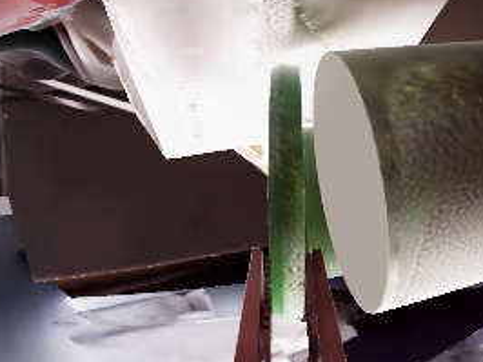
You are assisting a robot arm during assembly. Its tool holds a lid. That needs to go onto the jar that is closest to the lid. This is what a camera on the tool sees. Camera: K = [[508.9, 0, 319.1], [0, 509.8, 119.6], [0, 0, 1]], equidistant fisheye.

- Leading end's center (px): (299, 192)
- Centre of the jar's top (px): (342, 183)
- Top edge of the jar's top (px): (320, 56)
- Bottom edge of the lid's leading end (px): (301, 315)
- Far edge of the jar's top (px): (319, 188)
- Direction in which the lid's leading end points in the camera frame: [1.00, -0.01, 0.07]
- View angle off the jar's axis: 77°
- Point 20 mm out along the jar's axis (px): (296, 191)
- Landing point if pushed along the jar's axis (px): (329, 187)
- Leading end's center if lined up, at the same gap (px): (309, 189)
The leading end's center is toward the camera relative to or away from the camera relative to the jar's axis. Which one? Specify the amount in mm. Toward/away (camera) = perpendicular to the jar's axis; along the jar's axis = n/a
Can't tell exactly from this view: somewhere between 19.0 mm away and 33.0 mm away. I'd look again from closer, or from another side.
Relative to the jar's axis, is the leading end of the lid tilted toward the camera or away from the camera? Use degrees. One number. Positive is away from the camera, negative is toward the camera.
-7
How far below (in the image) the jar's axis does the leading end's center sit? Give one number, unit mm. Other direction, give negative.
0.5
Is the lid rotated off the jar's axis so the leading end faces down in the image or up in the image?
Down
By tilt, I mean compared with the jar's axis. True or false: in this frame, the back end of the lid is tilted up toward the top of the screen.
True
